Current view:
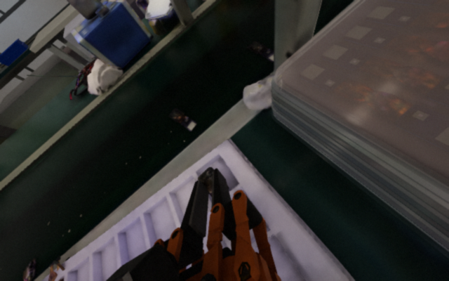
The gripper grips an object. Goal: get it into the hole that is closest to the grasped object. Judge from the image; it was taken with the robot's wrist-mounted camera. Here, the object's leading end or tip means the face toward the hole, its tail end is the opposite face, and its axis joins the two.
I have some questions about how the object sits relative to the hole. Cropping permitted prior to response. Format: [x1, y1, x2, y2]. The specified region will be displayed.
[160, 120, 270, 230]
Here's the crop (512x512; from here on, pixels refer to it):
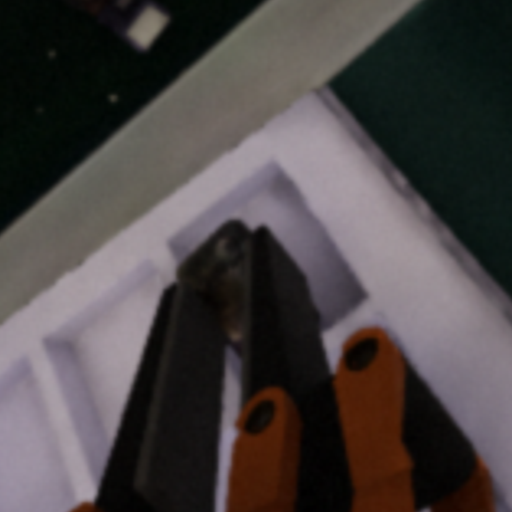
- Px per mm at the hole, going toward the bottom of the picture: 3.3
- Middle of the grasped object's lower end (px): (247, 295)

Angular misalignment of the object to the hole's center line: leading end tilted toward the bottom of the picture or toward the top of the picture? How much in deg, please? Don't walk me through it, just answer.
16 deg up

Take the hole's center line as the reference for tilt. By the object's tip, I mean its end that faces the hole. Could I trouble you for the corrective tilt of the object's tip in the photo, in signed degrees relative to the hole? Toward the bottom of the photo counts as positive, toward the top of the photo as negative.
+16°

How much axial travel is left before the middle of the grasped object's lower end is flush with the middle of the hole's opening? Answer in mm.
Hard to tell from this far: roughly 4 to 25 mm. A closer look would settle it.
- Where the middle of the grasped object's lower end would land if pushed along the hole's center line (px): (264, 298)

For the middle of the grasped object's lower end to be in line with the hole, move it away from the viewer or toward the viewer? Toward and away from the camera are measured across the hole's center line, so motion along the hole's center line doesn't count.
Away
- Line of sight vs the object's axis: 20 deg
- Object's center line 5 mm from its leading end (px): (243, 299)
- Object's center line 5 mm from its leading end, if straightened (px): (240, 293)
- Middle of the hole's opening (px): (259, 266)
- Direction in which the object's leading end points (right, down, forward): [0.16, 0.06, 0.99]

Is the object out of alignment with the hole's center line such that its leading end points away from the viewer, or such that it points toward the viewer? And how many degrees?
14 deg away

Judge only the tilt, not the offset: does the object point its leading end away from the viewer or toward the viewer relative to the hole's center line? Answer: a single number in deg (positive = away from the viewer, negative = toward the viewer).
14

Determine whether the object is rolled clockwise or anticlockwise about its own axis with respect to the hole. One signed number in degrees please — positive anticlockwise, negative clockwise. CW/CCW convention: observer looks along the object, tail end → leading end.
4

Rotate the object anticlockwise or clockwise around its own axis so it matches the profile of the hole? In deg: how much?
4 deg clockwise
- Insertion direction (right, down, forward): [0.33, 0.37, 0.87]
